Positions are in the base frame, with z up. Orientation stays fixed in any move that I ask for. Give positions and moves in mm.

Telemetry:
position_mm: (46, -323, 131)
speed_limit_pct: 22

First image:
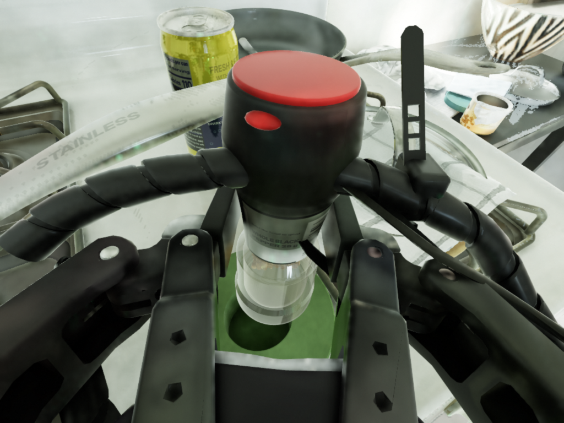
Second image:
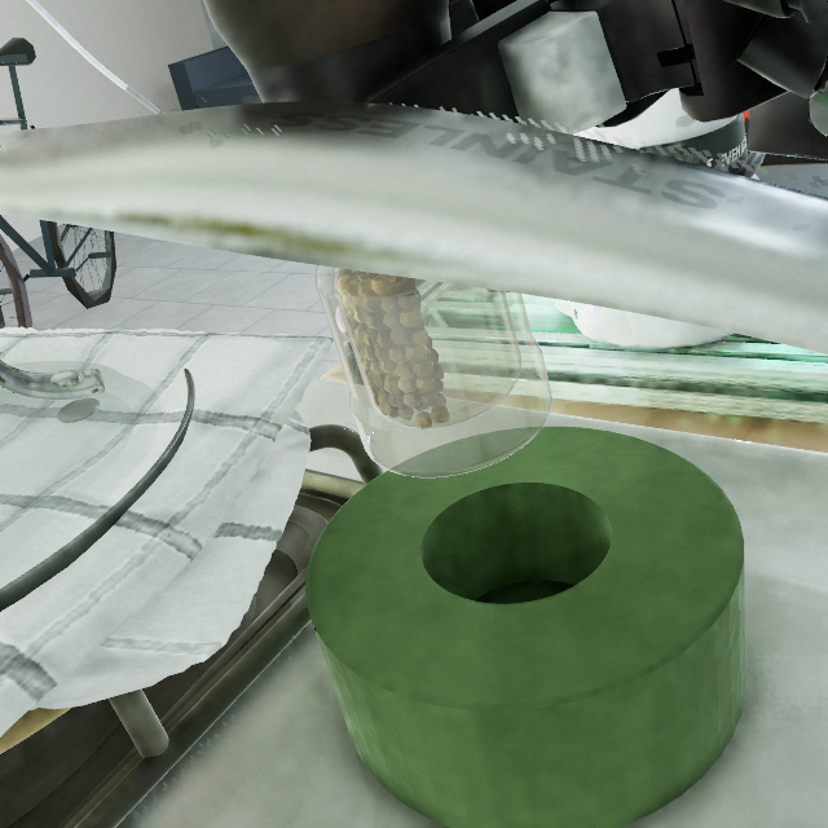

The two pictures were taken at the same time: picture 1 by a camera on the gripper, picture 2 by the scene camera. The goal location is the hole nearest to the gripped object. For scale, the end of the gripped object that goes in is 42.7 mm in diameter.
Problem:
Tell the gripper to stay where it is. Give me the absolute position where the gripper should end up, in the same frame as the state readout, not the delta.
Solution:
(46, -323, 131)
